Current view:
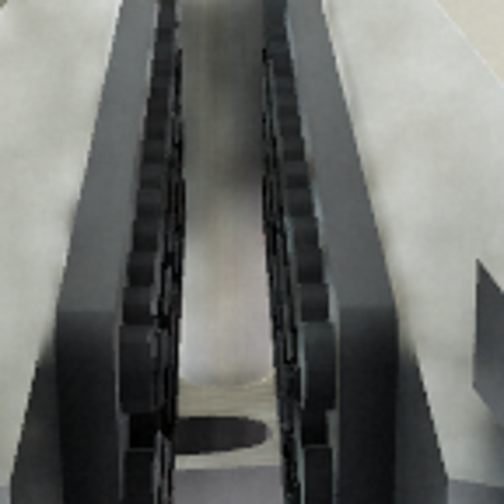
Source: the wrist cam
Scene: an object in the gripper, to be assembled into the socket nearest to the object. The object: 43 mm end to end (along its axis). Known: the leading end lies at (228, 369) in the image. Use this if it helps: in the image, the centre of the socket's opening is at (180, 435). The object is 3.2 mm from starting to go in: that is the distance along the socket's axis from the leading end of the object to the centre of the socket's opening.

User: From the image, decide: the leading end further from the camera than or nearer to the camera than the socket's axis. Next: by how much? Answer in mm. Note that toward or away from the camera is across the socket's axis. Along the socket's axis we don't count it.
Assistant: 7 mm further
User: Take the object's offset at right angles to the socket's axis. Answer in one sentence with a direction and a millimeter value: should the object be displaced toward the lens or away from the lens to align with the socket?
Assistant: It should be displaced 7 mm toward the lens.
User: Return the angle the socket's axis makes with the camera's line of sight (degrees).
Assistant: 76
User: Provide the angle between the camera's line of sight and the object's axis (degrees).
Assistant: 58
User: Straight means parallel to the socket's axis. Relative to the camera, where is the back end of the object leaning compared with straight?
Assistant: Toward the camera
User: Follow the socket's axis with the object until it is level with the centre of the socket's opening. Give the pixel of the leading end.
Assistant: (230, 410)
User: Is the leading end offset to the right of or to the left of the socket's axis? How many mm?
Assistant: 4 mm right
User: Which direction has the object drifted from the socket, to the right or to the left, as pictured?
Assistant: It has drifted to the right.
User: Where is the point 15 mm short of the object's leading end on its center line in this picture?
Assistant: (222, 189)
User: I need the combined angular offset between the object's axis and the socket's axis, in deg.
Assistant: 20
